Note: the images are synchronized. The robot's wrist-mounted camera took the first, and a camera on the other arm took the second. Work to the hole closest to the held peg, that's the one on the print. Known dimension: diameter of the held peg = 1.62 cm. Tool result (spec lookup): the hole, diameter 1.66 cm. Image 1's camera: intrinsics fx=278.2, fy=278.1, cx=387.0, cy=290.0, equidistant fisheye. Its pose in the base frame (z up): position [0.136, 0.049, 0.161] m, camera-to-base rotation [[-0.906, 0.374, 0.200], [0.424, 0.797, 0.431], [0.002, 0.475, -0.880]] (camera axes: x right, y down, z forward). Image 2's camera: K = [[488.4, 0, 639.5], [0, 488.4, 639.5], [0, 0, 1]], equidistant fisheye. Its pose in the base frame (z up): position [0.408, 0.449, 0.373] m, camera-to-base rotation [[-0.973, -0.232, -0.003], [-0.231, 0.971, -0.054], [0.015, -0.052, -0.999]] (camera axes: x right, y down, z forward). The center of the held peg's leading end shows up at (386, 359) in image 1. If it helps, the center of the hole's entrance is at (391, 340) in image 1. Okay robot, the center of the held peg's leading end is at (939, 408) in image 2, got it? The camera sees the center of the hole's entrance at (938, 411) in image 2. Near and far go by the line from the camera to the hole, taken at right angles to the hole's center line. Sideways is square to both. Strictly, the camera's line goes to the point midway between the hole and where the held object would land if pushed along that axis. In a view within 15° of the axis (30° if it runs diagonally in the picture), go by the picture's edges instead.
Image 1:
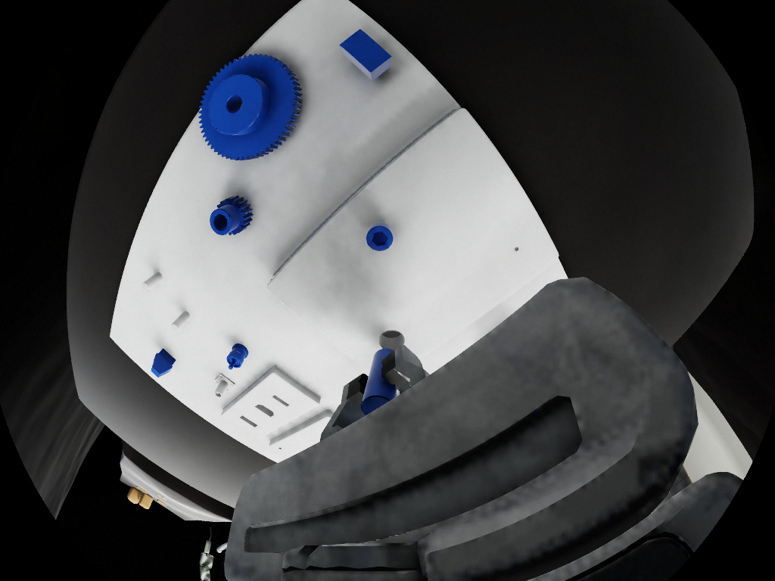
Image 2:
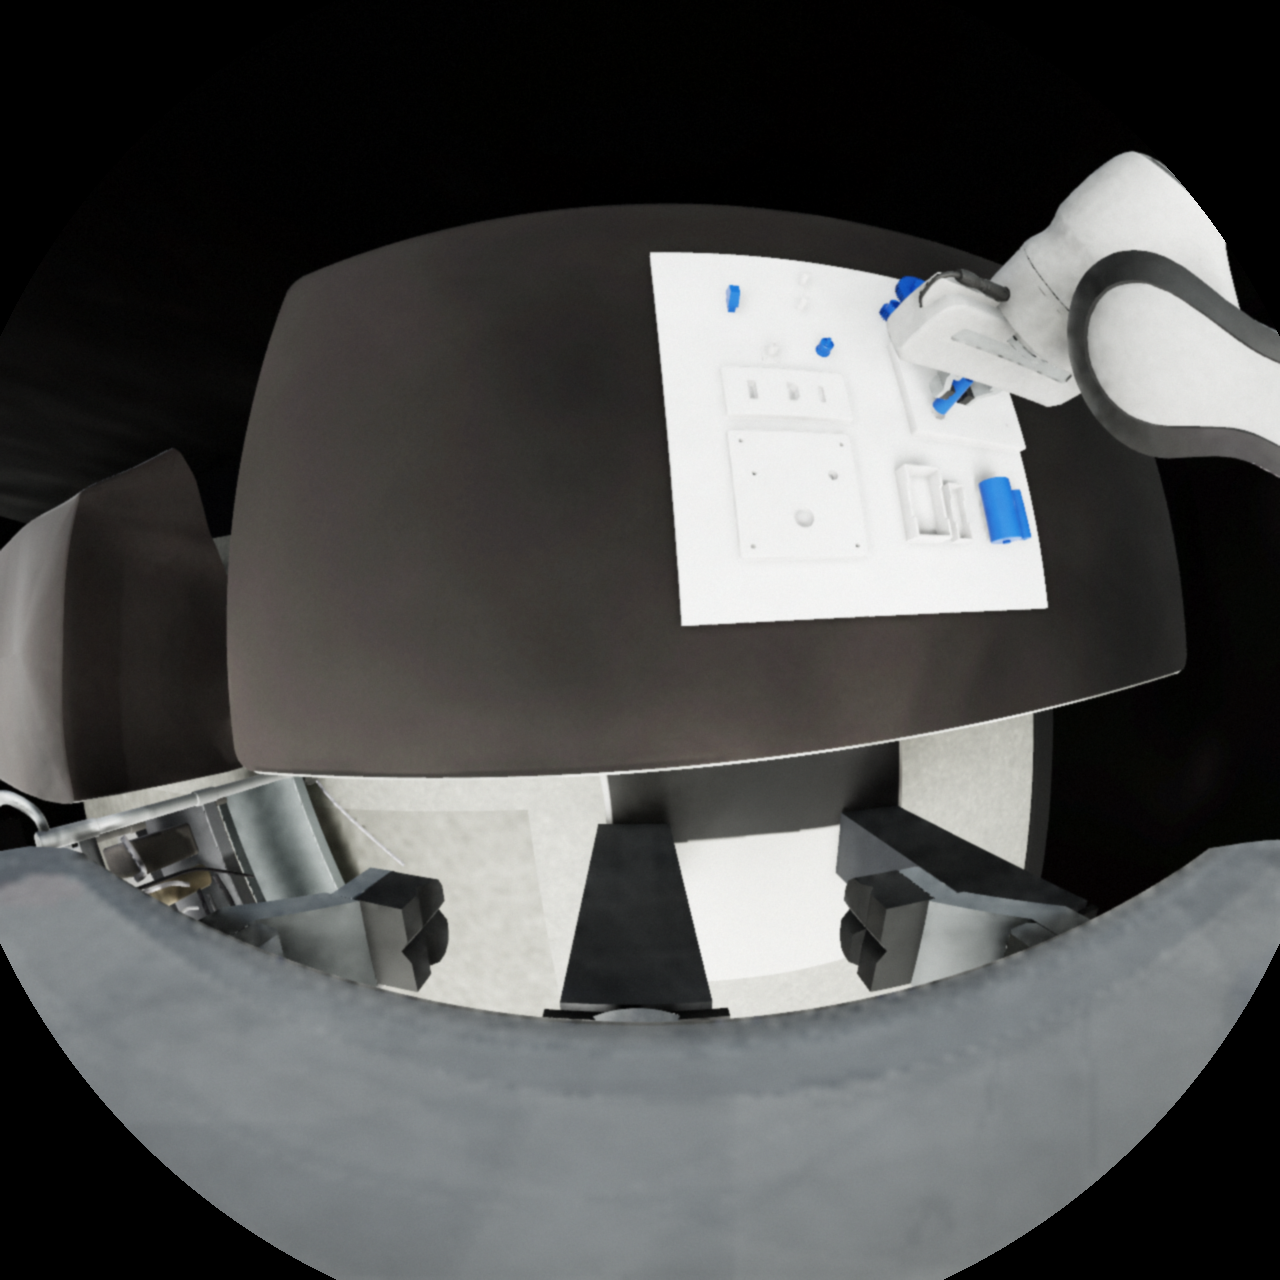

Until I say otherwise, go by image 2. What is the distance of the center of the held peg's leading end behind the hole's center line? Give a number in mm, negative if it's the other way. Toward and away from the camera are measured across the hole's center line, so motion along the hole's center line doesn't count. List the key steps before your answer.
Image 2: leading end at (939, 408), hole at (938, 411)
Image 1: leading end at (386, 359), hole at (391, 340)
Let g be the gap along the axis, d the offset away from image 2's camera, and s the offset downward in image 2
s ≈ -2.0 mm
In image 2 it looks 3.1 mm out along the axis: 0.73 g + 0.69 d = 3.1
In image 1 it looks 11.7 mm out along the axis: 0.63 g - 0.76 d + 0.18 s = 11.7
Solving: g = 10.8 mm, d = -6.9 mm
Answer: -6.9
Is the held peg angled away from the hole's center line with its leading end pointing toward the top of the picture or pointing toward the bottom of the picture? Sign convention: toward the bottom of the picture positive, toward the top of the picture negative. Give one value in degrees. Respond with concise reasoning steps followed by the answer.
Leading end at (939, 408)
30 mm back along its center line: (955, 388)
If it were straight, that would be at (956, 393)
The difference has a component of 4.3 px toward the top of the picture
At about 1.13 px/mm, that's 4.3 / 1.13 = 3.8 mm
Its tail end leans asin(3.8 / 30) = 7° that way, so its leading end points toward the bottom of the picture
Answer: 7
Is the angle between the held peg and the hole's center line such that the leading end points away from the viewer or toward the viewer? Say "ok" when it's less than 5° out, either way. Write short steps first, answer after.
If it were straight, the held peg would be seen about 47° from end-on
It's seen about 59° from end-on
Its tail end leans 59 - 47 = 12° away from the viewer, so its leading end points toward the viewer
Answer: toward
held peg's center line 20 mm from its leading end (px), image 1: (383, 376)
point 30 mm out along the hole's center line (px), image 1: (392, 373)
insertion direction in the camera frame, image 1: [0.00, -0.48, 0.88]
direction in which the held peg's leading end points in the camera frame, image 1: [0.08, -0.27, 0.96]
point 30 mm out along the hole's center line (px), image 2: (954, 397)
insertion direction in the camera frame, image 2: [-0.02, 0.05, 1.00]
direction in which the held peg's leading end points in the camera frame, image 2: [-0.08, 0.27, 0.96]
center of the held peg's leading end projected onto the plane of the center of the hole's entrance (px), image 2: (933, 413)
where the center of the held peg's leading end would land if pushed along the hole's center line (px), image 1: (386, 348)
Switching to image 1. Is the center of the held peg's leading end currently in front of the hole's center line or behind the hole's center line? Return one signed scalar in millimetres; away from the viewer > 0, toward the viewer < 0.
6.4
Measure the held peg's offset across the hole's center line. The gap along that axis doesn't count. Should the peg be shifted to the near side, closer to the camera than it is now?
Yes
